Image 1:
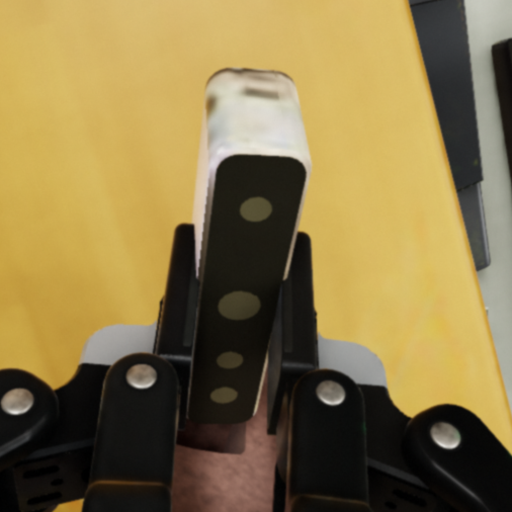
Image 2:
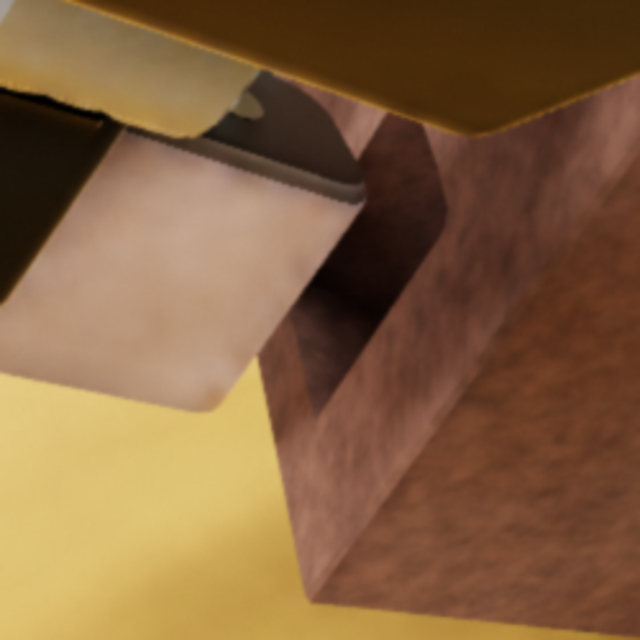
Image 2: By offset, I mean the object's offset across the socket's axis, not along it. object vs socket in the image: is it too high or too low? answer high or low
low

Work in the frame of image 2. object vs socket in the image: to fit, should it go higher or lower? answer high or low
high

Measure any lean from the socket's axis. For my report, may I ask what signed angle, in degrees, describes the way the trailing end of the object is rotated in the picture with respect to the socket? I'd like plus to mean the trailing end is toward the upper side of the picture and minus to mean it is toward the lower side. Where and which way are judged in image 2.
+3°

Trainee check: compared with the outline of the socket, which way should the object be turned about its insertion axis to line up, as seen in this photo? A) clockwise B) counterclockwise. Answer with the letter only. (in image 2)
A

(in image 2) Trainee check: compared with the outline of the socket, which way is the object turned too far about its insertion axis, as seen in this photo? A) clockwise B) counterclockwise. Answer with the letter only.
B

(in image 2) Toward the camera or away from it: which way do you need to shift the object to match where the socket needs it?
Toward

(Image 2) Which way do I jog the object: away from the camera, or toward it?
toward

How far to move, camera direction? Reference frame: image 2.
1.5 mm toward the camera.

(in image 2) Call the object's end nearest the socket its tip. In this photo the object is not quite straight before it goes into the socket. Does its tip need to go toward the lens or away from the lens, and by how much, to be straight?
Toward the lens, 10°

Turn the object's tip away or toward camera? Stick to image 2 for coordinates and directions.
toward
